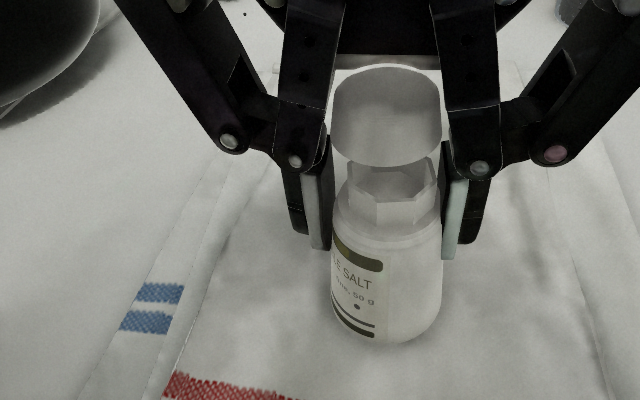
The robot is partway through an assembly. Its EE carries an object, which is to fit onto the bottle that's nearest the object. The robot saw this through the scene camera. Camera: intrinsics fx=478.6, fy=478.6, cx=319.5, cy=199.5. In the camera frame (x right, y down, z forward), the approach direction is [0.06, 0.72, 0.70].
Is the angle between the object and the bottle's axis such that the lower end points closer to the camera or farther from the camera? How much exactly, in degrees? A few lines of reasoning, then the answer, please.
Lower end at (385, 130)
10 mm back along its center line: (386, 101)
If it were straight, that would be at (386, 101)
The difference has a component of 0.3 px farther from the camera
At about 1.96 px/mm, that's 0.3 / 1.96 = 0.2 mm
Its tail end leans asin(0.2 / 10) = 1° that way, so its lower end points closer to the camera
Answer: closer, 1°
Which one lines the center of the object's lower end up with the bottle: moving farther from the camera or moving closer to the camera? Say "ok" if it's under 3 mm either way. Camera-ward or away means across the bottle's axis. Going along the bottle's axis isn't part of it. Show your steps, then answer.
Lower end at (385, 130), bottle at (390, 171)
Gap along the axis ≈ 11.4 mm
Pushed straight on, it lands at (384, 160)
Its miss has a component of 11.0 px farther from the camera
Scale that way ≈ 2.1 px/mm
Offset = 11.0 / 2.1 = 5.2 mm
Answer: closer
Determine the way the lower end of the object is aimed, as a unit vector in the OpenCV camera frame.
[0.07, 0.73, 0.68]
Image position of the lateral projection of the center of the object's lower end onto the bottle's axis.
(392, 141)
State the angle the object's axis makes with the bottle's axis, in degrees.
1°
